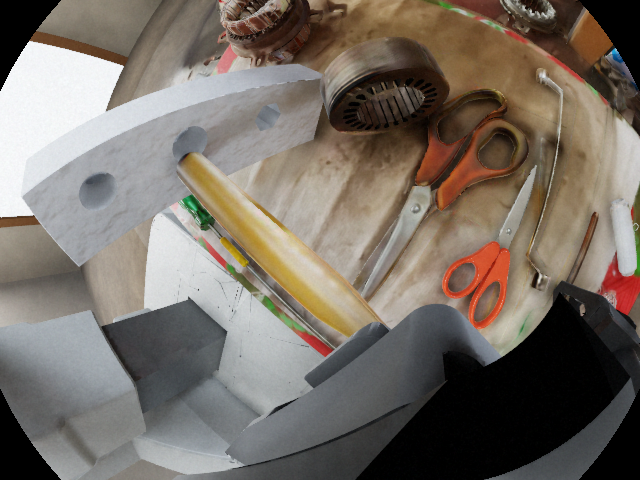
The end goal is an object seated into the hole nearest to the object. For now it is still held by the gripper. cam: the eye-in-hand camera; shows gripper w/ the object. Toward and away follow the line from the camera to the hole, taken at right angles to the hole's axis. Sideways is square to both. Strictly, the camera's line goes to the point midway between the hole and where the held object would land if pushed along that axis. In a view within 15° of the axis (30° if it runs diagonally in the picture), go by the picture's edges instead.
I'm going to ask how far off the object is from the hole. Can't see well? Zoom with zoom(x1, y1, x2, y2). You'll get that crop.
zoom(140, 100, 290, 250)
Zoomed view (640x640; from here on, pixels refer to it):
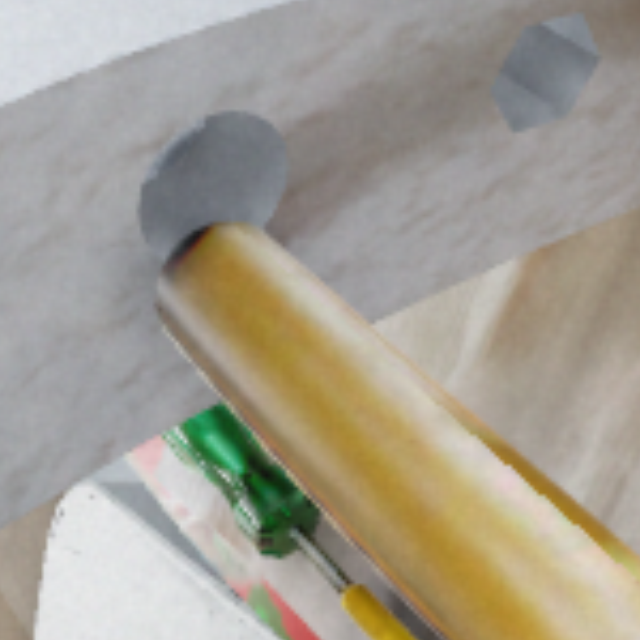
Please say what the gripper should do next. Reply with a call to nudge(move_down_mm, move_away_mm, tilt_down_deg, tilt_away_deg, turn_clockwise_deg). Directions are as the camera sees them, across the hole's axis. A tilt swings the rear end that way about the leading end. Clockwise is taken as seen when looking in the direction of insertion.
nudge(-9.2, -5.4, 1, -1, 0)
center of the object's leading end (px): [207, 273]
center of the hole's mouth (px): [214, 190]
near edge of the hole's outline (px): [170, 139]
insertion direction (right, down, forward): [-0.72, -0.65, 0.25]
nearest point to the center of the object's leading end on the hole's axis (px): [234, 210]
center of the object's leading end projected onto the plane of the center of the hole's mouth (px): [189, 252]
